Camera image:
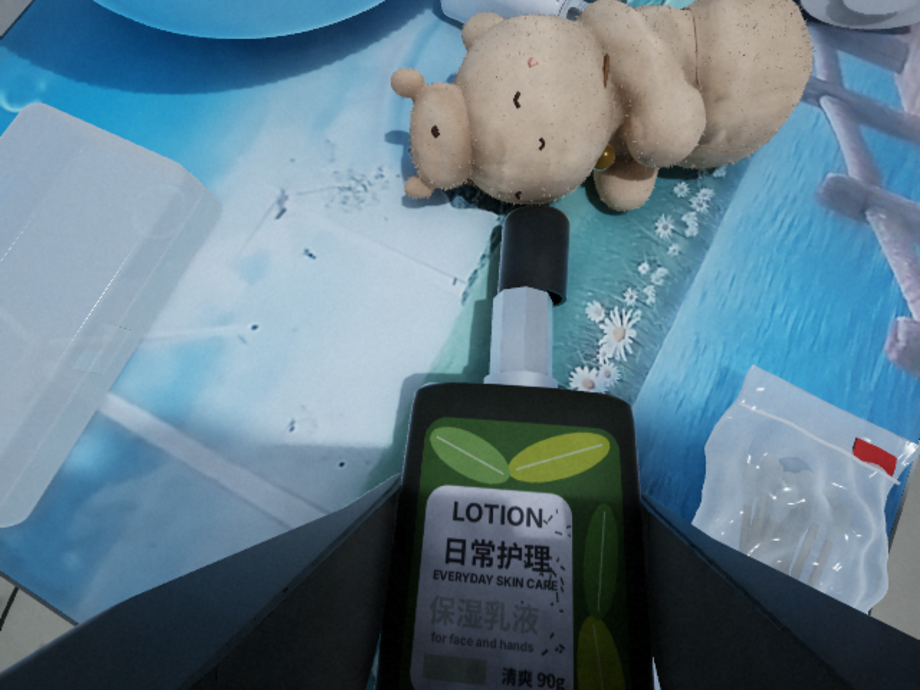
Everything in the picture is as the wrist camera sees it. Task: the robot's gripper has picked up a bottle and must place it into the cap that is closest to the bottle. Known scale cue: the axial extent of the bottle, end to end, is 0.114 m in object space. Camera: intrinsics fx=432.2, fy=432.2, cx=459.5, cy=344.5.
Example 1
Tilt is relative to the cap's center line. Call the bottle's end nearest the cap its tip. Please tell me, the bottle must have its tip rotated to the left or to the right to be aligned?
To the right.

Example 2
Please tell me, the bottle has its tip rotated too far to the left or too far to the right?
Too far to the left.

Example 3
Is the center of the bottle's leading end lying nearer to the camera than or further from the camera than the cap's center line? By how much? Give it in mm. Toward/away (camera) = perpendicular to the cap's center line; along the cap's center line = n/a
Nearer, 10.4 mm

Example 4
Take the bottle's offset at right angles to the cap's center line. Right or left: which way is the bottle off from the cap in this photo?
It's off to the left.

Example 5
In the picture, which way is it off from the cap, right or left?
left

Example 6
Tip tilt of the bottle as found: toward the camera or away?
As found, the tip is tilted 7.5° away from the camera.

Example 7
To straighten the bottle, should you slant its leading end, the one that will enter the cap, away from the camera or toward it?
toward

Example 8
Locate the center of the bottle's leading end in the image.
(522, 300)

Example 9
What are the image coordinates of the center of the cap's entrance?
(531, 298)

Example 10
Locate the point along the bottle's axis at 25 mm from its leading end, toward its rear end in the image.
(520, 385)

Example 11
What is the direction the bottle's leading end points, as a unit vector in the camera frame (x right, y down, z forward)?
[0.08, -0.94, 0.33]

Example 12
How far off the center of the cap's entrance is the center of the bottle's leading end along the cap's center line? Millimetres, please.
4.0 mm

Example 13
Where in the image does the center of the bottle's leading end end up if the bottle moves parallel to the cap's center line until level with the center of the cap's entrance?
(523, 286)

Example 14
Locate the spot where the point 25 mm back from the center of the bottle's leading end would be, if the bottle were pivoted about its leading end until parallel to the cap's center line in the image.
(517, 387)
